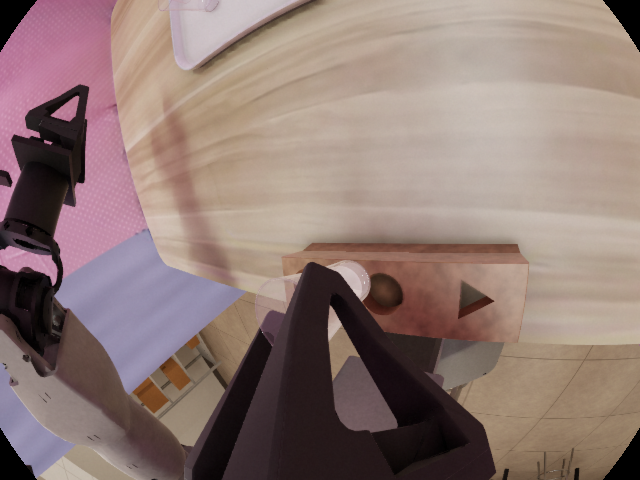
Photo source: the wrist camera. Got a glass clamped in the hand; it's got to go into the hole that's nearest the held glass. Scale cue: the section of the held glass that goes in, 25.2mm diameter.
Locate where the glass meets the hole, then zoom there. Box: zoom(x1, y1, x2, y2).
zoom(300, 180, 460, 340)
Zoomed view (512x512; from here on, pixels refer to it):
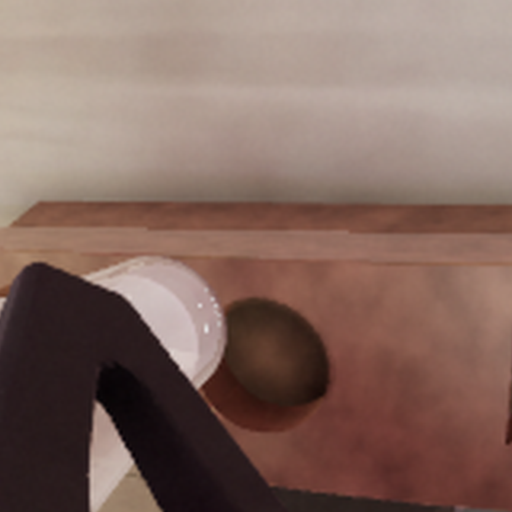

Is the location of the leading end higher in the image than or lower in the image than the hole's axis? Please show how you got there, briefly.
Leading end at (162, 323), hole at (260, 367)
Gap along the axis ≈ 26.7 mm
Pushed straight in, it lands at (222, 285)
Its miss has a component of 74.9 px toward the top of the picture
Scale that way ≈ 4.82 px/mm
Offset = 74.9 / 4.82 = 15.5 mm
Answer: higher

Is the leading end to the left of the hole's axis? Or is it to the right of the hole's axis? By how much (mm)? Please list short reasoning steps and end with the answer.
Leading end at (162, 323), hole at (260, 367)
Gap along the axis ≈ 26.7 mm
Pushed straight in, it lands at (222, 285)
Its miss has a component of 42.8 px to the left
Scale that way ≈ 4.79 px/mm
Offset = 42.8 / 4.79 = 8.9 mm
Answer: left, 8.9 mm

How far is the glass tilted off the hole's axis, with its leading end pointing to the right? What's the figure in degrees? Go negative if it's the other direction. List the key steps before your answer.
Leading end at (162, 323)
10 mm back along its center line: (136, 341)
If it were straight, that would be at (134, 340)
The difference has a component of 1.5 px to the right
At about 5.71 px/mm, that's 1.5 / 5.71 = 0.3 mm
Its back end leans asin(0.3 / 10) = 2° that way, so its leading end points to the left
Answer: -2

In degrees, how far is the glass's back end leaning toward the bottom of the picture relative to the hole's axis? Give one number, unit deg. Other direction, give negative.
0

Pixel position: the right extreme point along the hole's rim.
(328, 379)

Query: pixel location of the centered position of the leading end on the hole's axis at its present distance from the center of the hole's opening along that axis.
(206, 418)

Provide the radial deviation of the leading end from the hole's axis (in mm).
17.9 mm
